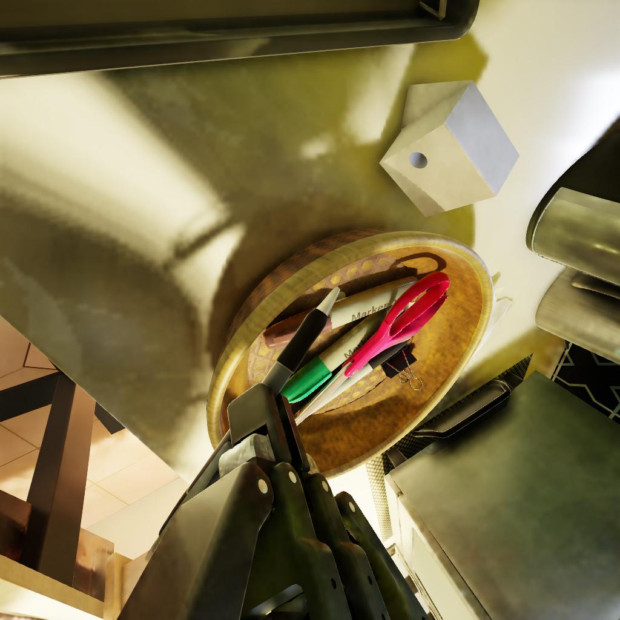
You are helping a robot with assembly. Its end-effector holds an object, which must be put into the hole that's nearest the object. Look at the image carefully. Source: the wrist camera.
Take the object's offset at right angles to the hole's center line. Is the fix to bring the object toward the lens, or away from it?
Away from the lens, 2 mm.
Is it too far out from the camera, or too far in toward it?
Too far in toward the camera, 2 mm.
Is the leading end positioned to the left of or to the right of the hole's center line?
right
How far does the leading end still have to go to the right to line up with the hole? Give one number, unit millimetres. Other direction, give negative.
-2
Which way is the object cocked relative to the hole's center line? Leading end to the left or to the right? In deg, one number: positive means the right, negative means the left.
1.0
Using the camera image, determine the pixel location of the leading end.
(338, 288)
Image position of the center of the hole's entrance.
(418, 160)
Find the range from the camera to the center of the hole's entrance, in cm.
20.8 cm
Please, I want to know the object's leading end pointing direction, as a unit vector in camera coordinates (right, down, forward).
[0.56, -0.80, 0.21]
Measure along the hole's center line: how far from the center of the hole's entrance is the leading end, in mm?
93 mm
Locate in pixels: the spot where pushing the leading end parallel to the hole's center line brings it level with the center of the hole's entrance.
(422, 159)
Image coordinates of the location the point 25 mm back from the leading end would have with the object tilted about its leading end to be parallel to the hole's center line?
(312, 328)
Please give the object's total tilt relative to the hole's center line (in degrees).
1.1
